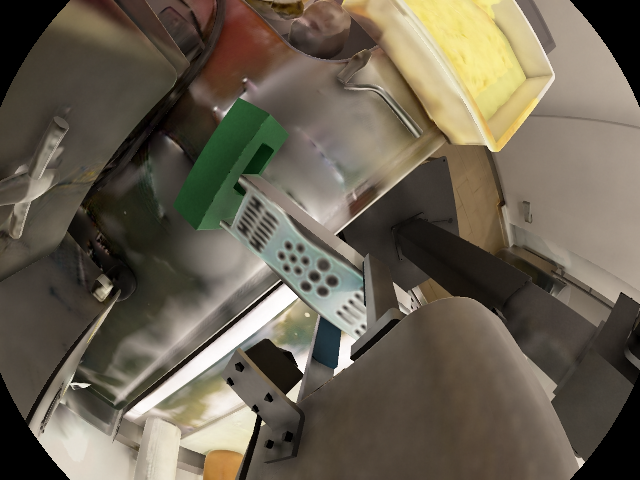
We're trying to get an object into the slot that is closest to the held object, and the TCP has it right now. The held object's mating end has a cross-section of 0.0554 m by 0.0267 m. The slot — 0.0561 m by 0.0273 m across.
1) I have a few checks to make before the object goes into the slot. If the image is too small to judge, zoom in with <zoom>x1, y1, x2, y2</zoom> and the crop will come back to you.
<zoom>100, 50, 380, 330</zoom>
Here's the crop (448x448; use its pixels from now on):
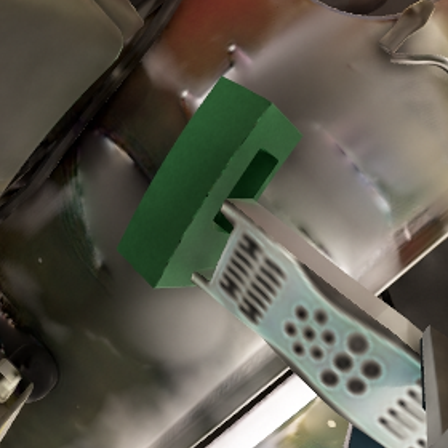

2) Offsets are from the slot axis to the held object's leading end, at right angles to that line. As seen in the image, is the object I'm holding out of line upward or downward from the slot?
downward

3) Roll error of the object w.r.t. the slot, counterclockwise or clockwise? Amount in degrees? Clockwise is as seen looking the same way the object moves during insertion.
15° counterclockwise

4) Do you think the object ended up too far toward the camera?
Yes

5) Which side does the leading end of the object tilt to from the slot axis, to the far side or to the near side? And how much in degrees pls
0°

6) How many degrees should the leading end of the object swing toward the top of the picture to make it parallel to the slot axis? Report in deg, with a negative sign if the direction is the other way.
-1
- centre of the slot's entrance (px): [244, 192]
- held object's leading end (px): [219, 239]
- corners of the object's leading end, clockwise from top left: [224, 198], [253, 197], [216, 273], [187, 281]
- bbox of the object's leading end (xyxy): [187, 197, 253, 281]
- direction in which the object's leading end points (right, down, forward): [-0.77, -0.62, 0.13]
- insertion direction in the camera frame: [-0.79, -0.61, 0.12]
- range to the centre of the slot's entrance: 23.1 cm
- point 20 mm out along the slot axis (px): [268, 210]
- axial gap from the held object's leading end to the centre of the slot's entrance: 9.8 mm
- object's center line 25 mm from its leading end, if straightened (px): [250, 265]
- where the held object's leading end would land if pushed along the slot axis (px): [208, 230]
